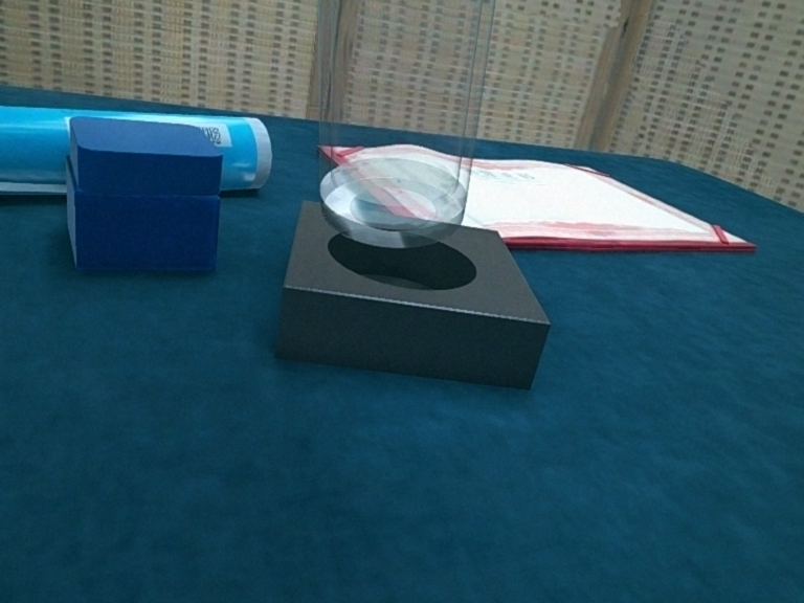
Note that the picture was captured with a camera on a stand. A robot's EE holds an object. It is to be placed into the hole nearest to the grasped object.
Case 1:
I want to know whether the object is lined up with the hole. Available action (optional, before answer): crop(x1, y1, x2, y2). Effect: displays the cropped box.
crop(110, 0, 570, 460)
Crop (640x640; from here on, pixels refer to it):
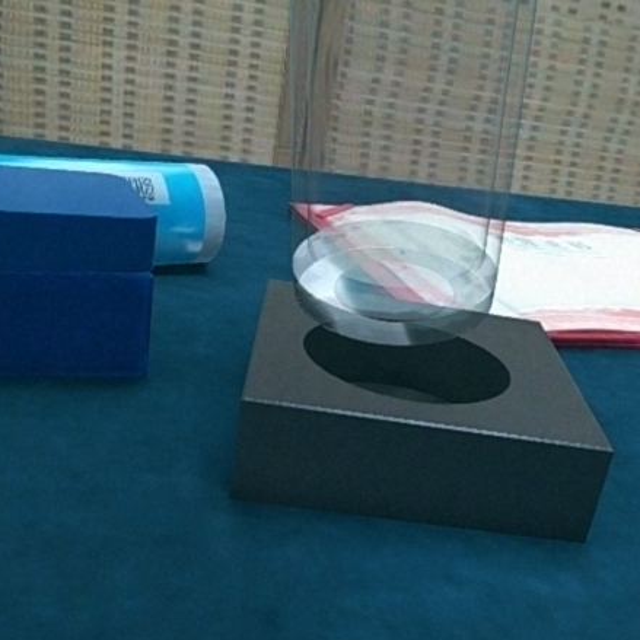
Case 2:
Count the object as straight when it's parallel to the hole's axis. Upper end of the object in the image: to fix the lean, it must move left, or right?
right
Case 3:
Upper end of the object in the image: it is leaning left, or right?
left
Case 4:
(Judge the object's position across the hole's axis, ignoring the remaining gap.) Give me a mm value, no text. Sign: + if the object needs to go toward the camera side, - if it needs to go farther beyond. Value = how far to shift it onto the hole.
10.6
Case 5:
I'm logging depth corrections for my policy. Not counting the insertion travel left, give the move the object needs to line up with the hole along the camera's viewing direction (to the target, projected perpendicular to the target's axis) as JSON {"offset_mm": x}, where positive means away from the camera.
{"offset_mm": -10.6}
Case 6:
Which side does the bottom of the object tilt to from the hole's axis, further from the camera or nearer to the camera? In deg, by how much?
further, 12.9°
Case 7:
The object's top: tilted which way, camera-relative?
Toward the camera.
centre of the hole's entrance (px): [407, 357]
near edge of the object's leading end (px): [384, 346]
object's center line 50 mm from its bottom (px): [403, 146]
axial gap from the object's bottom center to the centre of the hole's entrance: 17.8 mm
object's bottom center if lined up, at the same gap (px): [418, 307]
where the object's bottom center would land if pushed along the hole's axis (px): [384, 341]
